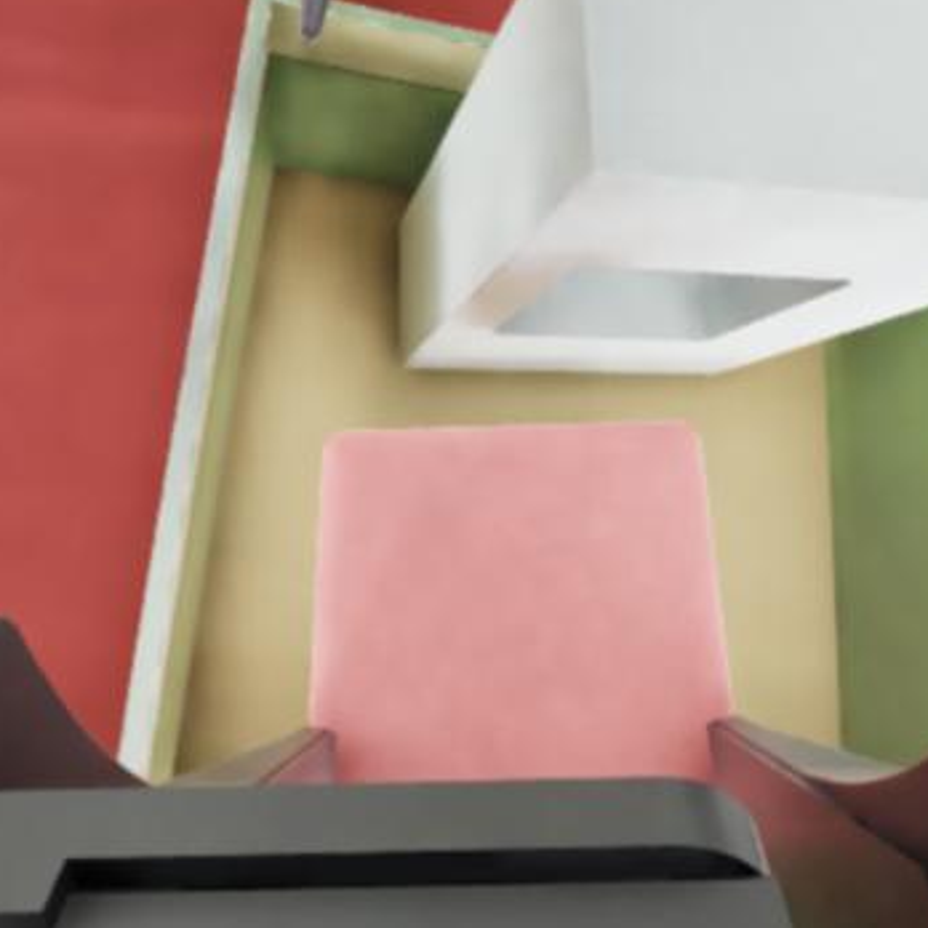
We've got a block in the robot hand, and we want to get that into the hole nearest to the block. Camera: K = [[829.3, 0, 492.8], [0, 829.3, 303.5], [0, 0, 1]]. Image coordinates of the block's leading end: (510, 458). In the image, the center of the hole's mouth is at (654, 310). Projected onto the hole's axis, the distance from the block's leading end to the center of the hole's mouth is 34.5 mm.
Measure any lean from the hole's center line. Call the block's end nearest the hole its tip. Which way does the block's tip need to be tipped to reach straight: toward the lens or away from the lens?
Toward the lens, by 8°.

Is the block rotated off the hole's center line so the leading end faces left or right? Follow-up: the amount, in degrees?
left, 1°

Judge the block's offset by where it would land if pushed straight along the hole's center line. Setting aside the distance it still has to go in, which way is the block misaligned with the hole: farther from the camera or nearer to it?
Nearer

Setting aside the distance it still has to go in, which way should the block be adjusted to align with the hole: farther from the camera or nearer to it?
Farther

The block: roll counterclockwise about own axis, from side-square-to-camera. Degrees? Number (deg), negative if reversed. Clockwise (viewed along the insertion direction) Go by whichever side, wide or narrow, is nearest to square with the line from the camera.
-1

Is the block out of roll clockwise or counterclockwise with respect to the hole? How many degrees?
counterclockwise, 17°

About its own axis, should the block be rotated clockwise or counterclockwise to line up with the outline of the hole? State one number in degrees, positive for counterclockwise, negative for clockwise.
-17

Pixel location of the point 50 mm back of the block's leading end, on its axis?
(519, 745)

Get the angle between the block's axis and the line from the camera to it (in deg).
79°

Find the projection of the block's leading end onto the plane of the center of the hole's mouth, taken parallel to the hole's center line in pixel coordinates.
(504, 289)
